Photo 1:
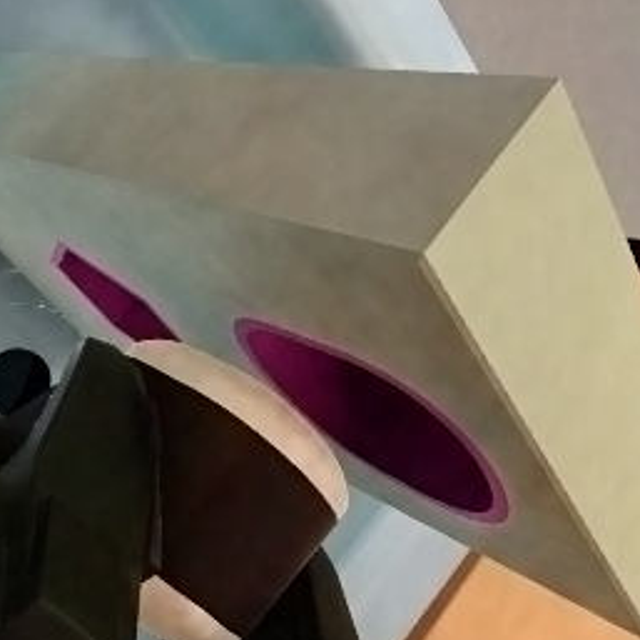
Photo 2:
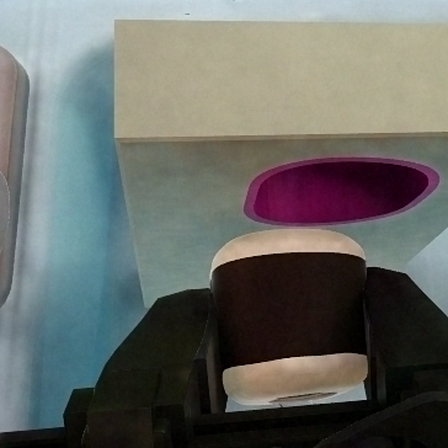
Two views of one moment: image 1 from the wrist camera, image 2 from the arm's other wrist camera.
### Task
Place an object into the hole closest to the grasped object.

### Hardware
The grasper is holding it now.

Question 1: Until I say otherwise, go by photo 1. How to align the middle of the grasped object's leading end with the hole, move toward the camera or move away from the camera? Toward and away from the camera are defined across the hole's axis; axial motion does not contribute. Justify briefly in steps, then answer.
Photo 1: leading end at [257, 401], hole at [367, 421]
Photo 2: leading end at [281, 243], hole at [337, 194]
Let g be the gap along the axis, d the offset away from photo 1's camera, and s the offset to the right in photo 1
s ≈ -14.3 mm
In photo 1 it looks 7.2 mm out along the axis: 0.97 g + 0.26 d + 0.01 s = 7.2
In photo 2 it looks -13.5 mm across the axis (right is positive): 0.53 d + 0.85 s = -13.5
Solving: g = 8.3 mm, d = -2.5 mm
So: Away

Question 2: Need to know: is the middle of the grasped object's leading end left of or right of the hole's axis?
Left

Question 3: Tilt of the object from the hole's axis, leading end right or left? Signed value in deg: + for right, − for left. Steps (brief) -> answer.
Leading end at [257, 401]
20 mm back along its center line: [169, 514]
If it were straight, that would be at [168, 513]
The difference has a component of 1.3 px right
At about 7.27 px/mm, that's 1.3 / 7.27 = 0.2 mm
Its back end leans asin(0.2 / 20) = 1° that way, so its leading end points left
So: -1
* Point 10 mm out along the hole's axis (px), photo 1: [327, 475]
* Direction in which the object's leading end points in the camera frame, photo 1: [0.61, -0.76, 0.23]
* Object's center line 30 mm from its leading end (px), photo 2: [293, 380]
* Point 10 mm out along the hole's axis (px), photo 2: [342, 238]
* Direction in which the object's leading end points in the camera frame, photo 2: [-0.11, -0.93, 0.34]
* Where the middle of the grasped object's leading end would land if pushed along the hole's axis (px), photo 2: [279, 207]
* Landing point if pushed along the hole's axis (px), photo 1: [292, 357]

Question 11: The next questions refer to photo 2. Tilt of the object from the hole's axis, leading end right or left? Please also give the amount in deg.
Left, 1°
